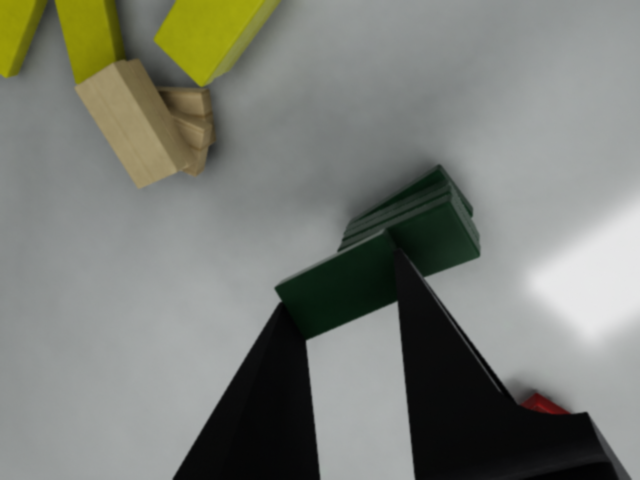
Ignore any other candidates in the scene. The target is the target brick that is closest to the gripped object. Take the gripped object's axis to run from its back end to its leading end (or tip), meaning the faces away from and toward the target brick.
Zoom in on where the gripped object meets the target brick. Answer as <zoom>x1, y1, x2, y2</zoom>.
<zoom>170, 110, 530, 470</zoom>
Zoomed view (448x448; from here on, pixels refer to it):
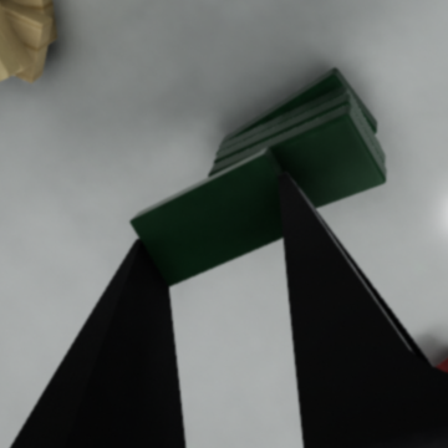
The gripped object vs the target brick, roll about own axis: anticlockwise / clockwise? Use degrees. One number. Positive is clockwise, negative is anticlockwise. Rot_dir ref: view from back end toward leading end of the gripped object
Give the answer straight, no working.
-1
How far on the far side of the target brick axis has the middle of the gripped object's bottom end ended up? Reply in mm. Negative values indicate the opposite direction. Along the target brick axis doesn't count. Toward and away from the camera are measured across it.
14.2
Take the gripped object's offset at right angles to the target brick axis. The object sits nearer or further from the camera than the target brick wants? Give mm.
Further, 14.2 mm.
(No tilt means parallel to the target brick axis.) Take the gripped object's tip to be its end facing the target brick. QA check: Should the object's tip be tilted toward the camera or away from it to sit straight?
The tip should be tilted 12° toward the camera.
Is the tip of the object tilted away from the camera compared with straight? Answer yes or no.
yes
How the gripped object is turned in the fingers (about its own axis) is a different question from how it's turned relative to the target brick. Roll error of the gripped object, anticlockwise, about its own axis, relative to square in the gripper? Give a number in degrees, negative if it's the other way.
1
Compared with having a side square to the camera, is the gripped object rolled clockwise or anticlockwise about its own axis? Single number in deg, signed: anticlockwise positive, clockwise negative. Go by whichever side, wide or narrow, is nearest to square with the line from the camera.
-29
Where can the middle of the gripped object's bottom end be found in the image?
x=220, y=215
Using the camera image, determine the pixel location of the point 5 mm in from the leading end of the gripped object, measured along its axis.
x=215, y=222
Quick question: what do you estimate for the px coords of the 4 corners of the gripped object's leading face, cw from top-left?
x=137, y=212, x=269, y=146, x=309, y=218, x=176, y=276
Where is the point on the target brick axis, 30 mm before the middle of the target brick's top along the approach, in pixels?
x=271, y=249
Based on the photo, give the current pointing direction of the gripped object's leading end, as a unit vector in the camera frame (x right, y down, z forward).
[0.29, -0.29, 0.91]
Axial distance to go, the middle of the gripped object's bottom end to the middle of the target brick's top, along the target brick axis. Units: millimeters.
6.6 mm
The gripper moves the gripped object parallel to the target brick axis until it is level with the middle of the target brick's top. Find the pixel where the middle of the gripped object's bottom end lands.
x=225, y=201
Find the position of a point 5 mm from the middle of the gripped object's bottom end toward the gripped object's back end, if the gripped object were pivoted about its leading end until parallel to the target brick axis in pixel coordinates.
x=215, y=225
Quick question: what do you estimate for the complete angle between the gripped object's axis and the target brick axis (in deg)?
12
